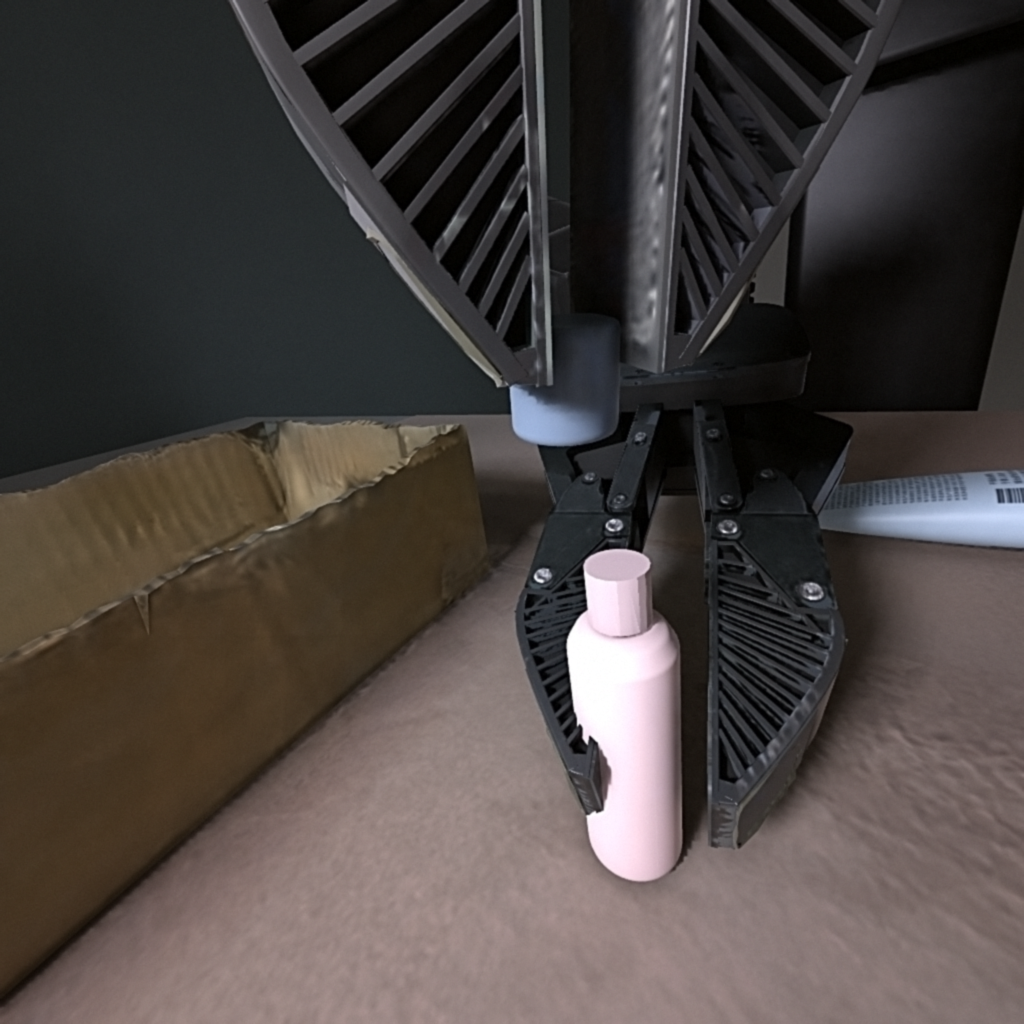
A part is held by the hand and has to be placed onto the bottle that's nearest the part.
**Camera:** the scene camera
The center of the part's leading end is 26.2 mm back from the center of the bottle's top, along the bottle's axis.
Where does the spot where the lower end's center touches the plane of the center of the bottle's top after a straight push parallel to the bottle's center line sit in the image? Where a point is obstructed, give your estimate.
(579, 583)

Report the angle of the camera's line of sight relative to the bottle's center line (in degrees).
60.8°

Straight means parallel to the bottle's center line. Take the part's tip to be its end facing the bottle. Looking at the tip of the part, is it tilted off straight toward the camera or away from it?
Away

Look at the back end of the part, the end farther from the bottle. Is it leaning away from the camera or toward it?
Toward it

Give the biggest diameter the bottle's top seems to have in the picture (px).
66 px

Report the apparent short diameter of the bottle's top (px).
32 px

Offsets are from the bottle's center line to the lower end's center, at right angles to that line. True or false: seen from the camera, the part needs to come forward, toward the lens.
False

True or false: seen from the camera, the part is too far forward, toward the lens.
True

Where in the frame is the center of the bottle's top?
(616, 564)

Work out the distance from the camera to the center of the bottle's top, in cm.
8.8 cm

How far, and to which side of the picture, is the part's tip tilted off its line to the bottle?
4.4° to the left

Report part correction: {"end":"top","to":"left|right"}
{"end":"top","to":"left"}

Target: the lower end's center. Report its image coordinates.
(564, 429)

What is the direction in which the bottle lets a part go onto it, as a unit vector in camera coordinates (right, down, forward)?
[0.14, 0.92, 0.37]

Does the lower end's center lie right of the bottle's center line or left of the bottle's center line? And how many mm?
left, 6.4 mm

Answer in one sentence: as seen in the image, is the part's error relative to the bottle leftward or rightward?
Its error is leftward.

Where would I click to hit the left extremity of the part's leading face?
(513, 431)

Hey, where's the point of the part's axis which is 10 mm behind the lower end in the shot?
(563, 359)
